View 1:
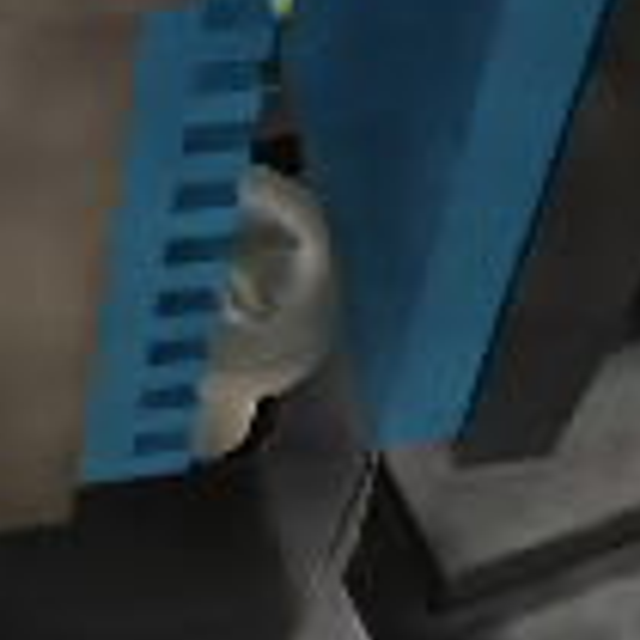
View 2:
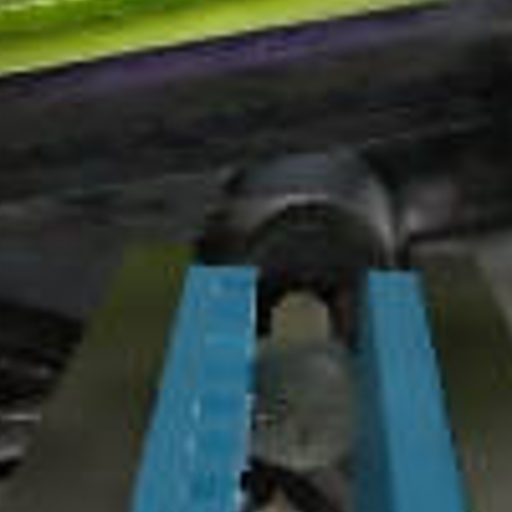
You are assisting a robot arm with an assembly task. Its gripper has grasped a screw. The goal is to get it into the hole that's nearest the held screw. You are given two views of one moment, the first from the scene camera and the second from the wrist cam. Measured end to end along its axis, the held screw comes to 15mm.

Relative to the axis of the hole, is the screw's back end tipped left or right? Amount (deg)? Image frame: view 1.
2 degrees right
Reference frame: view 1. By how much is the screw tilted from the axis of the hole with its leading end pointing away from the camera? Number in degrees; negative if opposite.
4
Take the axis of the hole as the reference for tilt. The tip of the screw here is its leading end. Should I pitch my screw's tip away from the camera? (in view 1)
No.
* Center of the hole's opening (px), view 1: [218, 409]
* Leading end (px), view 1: [196, 414]
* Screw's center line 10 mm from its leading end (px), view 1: [216, 314]
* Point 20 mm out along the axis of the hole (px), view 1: [247, 161]
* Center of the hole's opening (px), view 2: [315, 306]
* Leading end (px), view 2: [300, 317]
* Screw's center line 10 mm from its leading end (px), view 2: [299, 377]
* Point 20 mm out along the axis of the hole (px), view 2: [311, 411]
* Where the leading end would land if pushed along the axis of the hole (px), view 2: [301, 313]
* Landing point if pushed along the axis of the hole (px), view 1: [195, 425]
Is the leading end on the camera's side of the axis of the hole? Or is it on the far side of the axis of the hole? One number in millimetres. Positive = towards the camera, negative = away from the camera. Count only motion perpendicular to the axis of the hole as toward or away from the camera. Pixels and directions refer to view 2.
-0.6
